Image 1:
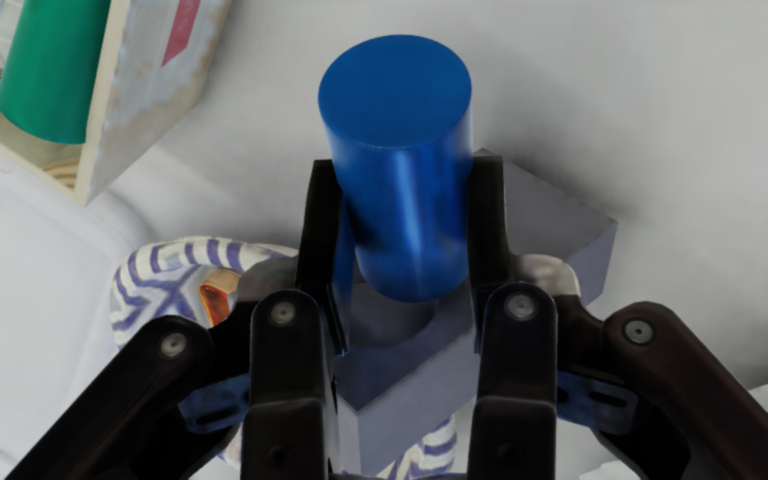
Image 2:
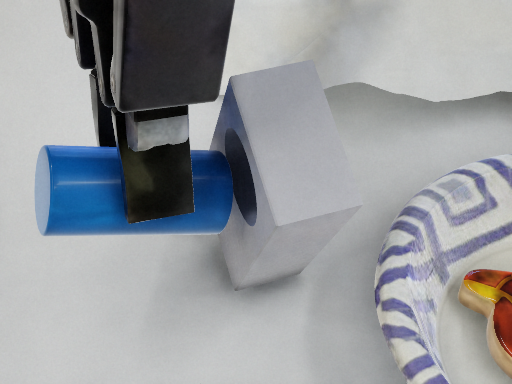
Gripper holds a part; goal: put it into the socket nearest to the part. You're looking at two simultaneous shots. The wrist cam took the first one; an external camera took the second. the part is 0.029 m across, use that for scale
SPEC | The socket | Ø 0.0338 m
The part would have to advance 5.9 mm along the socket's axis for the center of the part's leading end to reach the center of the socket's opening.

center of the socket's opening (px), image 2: [240, 177]
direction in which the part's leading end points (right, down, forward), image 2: [0.91, 0.01, 0.42]
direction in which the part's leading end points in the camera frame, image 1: [0.10, 0.53, 0.84]
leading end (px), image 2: [217, 192]
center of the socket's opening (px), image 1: [370, 296]
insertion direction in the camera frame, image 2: [0.94, -0.23, 0.24]
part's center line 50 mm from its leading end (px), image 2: [73, 190]
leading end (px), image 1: [415, 253]
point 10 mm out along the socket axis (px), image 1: [369, 266]
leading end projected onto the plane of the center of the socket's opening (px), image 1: [415, 270]
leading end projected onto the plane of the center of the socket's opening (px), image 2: [233, 188]
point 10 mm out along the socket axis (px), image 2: [211, 183]
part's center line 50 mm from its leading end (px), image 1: [398, 122]
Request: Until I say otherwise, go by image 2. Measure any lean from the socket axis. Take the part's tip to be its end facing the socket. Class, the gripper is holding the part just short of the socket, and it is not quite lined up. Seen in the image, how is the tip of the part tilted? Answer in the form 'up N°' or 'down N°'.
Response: down 13°
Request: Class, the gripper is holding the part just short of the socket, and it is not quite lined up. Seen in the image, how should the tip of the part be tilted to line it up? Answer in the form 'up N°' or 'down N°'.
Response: up 13°
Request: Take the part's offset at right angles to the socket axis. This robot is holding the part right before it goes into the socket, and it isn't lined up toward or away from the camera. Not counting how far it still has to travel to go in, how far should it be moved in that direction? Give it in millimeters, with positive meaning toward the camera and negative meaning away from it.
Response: +14.1 mm
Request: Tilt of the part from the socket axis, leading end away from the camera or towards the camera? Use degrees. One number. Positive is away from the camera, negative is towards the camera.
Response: 12
